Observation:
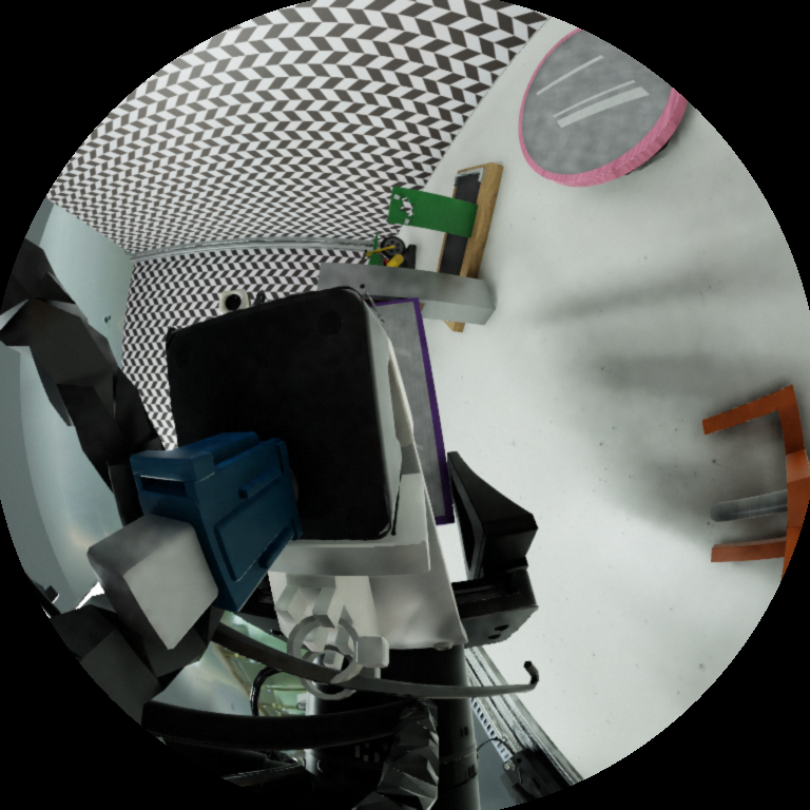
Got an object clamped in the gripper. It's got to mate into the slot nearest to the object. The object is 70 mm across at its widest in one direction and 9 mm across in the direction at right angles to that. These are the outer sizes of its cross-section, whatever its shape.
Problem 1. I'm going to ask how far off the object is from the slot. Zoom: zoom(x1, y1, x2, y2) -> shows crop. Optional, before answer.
zoom(310, 260, 450, 400)
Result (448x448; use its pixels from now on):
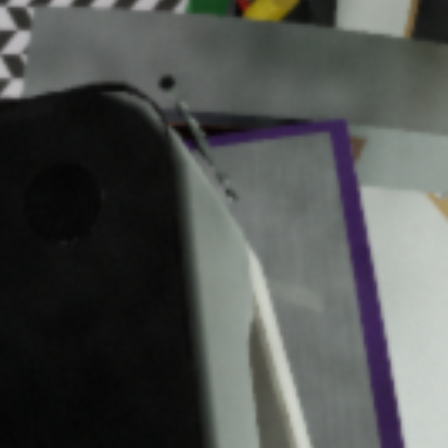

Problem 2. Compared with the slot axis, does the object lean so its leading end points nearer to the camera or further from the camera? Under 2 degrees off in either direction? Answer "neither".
further

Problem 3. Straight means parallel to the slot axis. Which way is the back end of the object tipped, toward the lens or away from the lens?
Toward the lens

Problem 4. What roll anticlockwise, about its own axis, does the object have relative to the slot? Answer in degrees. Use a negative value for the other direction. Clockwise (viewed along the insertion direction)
+18

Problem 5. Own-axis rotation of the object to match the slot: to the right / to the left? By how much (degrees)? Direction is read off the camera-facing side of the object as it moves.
18 degrees right
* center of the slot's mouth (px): (218, 141)
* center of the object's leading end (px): (219, 146)
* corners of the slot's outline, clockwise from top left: (89, 120), (348, 138), (338, 163), (88, 147)
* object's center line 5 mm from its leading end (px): (219, 158)
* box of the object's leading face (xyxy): [90, 117, 347, 178]
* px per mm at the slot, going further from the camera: 2.4
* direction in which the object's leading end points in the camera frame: [-0.09, -0.87, 0.48]
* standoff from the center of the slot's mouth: 4.2 mm
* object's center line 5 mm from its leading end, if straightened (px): (220, 160)
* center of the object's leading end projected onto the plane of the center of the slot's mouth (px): (218, 135)
